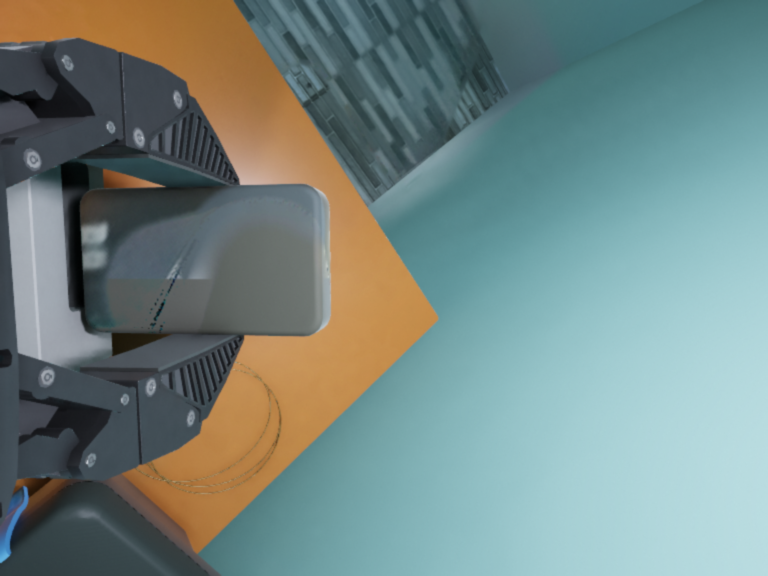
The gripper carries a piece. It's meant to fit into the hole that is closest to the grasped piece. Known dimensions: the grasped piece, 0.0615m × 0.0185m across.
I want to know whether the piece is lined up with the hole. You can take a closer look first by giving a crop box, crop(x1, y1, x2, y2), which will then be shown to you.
crop(0, 0, 450, 450)
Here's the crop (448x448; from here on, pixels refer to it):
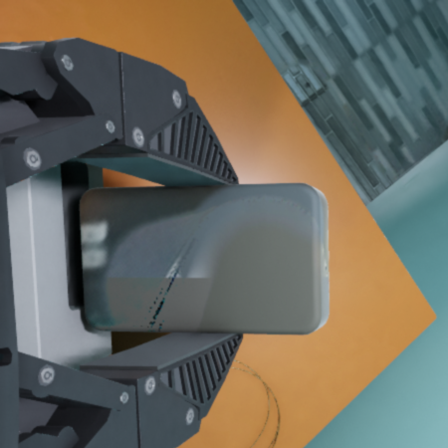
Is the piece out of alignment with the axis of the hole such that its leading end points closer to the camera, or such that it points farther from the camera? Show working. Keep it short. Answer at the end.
If it were straight, the piece would be seen about 65° from end-on
It's seen about 50° from end-on
Its back end leans 65 - 50 = 15° closer to the camera, so its leading end points farther from the camera
=> Farther
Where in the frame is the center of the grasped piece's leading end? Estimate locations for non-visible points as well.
(95, 260)
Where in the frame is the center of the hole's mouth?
(78, 234)
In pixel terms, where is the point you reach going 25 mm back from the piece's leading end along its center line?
(147, 260)
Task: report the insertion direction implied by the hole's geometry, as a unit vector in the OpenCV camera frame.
[-0.99, 0.02, -0.14]
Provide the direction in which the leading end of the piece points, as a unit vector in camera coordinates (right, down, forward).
[-0.99, -0.01, 0.13]
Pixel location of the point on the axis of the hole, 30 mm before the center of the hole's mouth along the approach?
(151, 233)
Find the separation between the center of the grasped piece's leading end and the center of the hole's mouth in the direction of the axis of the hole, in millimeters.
5.4
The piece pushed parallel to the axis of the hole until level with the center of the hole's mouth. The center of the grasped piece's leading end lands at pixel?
(82, 260)
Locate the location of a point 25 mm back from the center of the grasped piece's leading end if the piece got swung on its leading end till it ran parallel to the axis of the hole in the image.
(154, 259)
